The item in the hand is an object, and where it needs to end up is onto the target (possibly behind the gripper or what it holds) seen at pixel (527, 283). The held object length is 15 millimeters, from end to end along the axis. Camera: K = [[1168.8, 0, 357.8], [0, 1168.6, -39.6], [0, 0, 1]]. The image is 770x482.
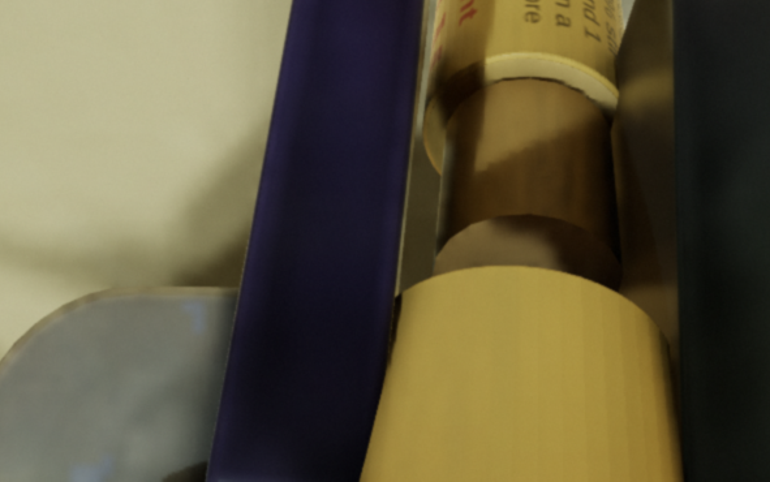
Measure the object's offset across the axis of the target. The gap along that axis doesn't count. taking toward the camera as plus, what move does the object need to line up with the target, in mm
-6 mm
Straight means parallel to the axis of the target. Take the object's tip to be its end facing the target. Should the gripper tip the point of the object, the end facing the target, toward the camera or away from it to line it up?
Away from it
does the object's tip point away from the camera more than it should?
no
